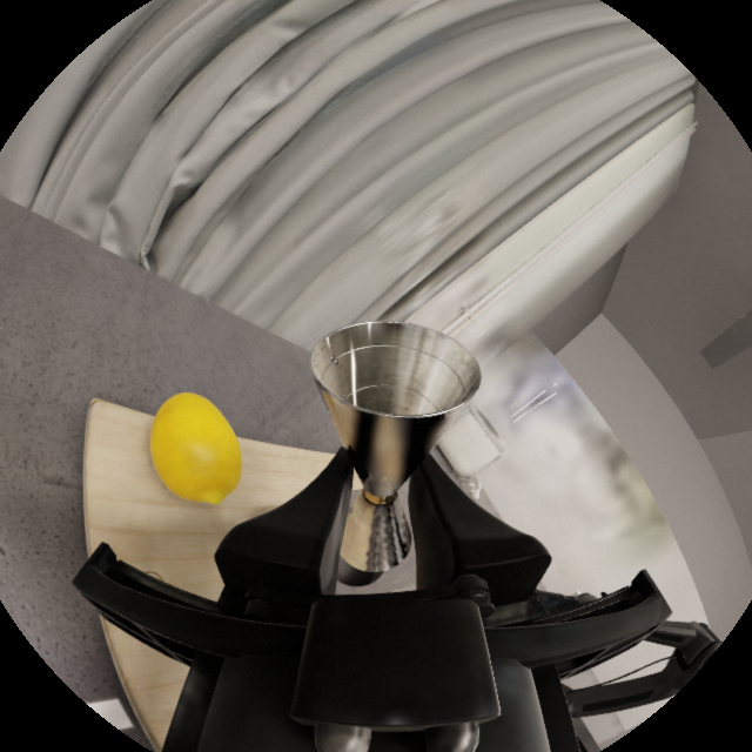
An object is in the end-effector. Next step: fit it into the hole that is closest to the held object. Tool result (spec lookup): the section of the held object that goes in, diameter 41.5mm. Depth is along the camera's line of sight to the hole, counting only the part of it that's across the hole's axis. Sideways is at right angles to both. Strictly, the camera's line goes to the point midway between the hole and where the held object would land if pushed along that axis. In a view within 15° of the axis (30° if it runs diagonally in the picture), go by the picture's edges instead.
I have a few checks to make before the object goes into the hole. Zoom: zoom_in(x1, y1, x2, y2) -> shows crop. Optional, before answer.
zoom_in(270, 280, 650, 660)
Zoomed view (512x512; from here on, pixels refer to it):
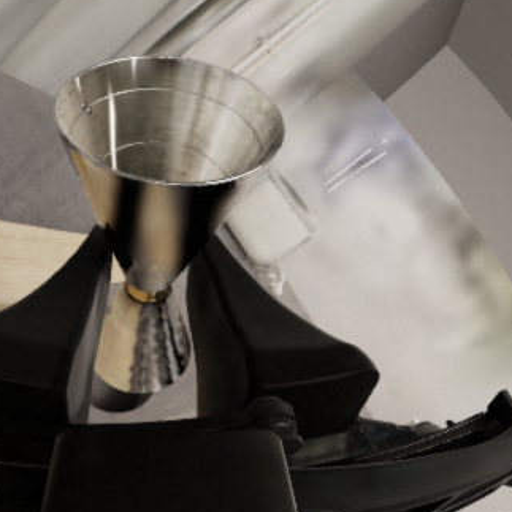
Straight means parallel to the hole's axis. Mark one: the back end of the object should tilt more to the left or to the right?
right
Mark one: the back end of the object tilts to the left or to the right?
left
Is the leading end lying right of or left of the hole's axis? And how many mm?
Right, 2.2 mm
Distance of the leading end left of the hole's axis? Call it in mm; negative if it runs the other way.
-2.2
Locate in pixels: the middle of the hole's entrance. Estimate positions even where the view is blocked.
[114, 371]
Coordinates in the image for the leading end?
[139, 346]
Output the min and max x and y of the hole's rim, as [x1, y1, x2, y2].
[70, 333, 157, 412]
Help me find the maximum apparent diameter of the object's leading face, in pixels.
103 px
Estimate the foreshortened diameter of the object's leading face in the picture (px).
89 px
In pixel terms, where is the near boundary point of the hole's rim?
[89, 404]
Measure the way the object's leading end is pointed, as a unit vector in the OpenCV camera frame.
[-0.06, 0.81, 0.58]
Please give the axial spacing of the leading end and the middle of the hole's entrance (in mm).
39.1 mm
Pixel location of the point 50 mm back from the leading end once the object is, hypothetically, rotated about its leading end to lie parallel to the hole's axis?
[181, 288]
